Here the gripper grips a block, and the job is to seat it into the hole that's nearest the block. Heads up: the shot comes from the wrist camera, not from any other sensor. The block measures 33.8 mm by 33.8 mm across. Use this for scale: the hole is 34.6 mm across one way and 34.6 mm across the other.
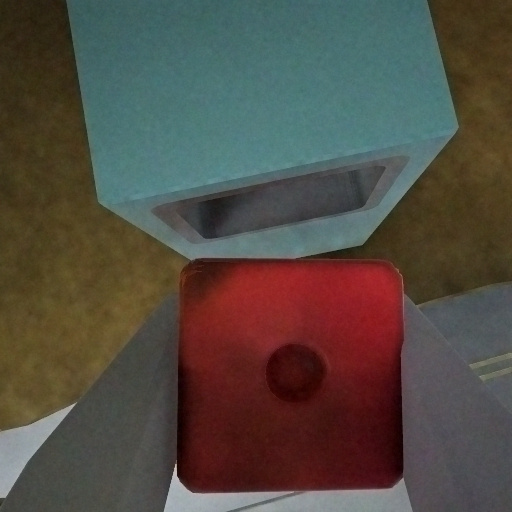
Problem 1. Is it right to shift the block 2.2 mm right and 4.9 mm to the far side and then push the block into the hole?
No. Swing the block's tail end 11° right, pivoting on its leading end. Twist it 8° counterclockwise, as seen from its tail end. Then make that move, and push it straight in.
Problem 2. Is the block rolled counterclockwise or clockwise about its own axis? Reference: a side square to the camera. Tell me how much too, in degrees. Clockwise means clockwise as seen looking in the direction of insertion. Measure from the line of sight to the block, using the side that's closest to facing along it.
7° clockwise
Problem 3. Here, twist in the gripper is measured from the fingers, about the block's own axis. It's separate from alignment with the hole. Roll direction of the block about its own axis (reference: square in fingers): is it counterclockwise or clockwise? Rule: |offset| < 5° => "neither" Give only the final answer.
clockwise
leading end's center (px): (281, 266)
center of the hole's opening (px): (282, 208)
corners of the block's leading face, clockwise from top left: (181, 255), (404, 257), (350, 273), (190, 272)
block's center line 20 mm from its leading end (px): (281, 382)
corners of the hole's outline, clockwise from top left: (171, 207), (388, 163), (362, 208), (206, 240)
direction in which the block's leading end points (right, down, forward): [0.00, -0.99, 0.11]
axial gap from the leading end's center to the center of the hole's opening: 11.2 mm
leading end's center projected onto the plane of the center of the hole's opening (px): (268, 205)
